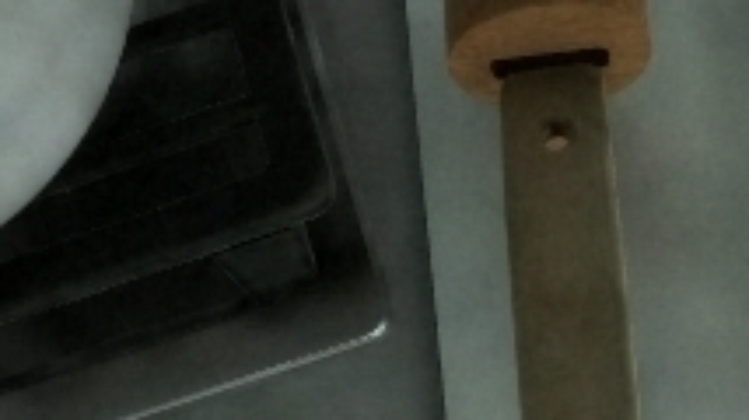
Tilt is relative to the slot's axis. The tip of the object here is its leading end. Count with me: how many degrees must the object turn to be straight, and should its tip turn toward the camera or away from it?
9 degrees, toward the camera.
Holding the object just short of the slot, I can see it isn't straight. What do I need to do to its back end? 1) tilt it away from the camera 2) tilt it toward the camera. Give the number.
1
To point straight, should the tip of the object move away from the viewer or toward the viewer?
toward
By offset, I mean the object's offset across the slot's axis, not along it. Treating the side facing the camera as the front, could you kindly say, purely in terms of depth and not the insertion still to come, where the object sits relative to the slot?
Behind it
